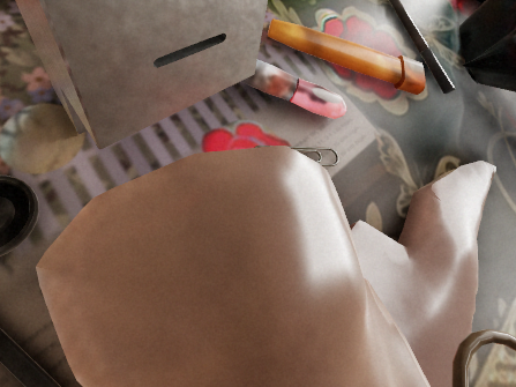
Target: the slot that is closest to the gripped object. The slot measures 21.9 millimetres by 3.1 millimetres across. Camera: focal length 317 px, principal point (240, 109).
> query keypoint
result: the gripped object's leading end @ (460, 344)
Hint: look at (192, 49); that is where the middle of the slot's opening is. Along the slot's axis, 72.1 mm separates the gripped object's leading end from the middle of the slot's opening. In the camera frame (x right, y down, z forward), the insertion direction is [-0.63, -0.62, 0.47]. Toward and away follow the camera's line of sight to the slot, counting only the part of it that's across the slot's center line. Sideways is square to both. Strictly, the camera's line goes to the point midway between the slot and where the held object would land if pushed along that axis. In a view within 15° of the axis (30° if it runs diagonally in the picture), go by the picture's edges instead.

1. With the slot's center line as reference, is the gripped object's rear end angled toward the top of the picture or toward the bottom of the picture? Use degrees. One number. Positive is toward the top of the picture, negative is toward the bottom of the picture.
-3

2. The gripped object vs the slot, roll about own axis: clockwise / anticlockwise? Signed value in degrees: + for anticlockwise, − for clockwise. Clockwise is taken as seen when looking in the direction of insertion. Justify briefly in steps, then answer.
Across its leading end, its midline runs from (443, 373) to (476, 318)
Matched to the slot, that would run from (443, 373) to (476, 318)
So it's rolled about 0°
So: 0

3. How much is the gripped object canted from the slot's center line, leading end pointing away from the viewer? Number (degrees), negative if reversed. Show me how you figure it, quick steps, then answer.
If it were straight, the gripped object would be seen about 108° from end-on
It's seen about 110° from end-on
Its rear end leans 110 - 108 = 2° away from the viewer, so its leading end points toward the viewer
So: -2

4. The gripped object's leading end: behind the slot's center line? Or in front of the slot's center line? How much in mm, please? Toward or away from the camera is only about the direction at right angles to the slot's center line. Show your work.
Leading end at (460, 344), slot at (192, 49)
Gap along the axis ≈ 72.1 mm
Pushed straight in, it lands at (163, 43)
Its miss has a component of 24.4 px toward the viewer
Scale that way ≈ 2.92 px/mm
Offset = 24.4 / 2.92 = 8.4 mm
So: 8.4 mm in front
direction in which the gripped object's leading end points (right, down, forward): [-0.61, -0.67, 0.42]
